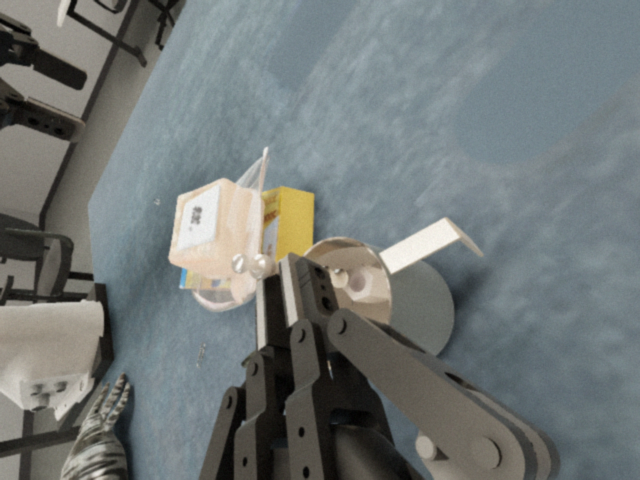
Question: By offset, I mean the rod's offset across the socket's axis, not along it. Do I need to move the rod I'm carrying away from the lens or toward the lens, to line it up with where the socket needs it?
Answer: I need to move it toward the lens.
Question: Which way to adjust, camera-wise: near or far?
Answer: Near.
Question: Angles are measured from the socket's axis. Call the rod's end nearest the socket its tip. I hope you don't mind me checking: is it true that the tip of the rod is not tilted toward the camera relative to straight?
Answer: Yes
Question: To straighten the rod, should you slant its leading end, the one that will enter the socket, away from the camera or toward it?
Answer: toward
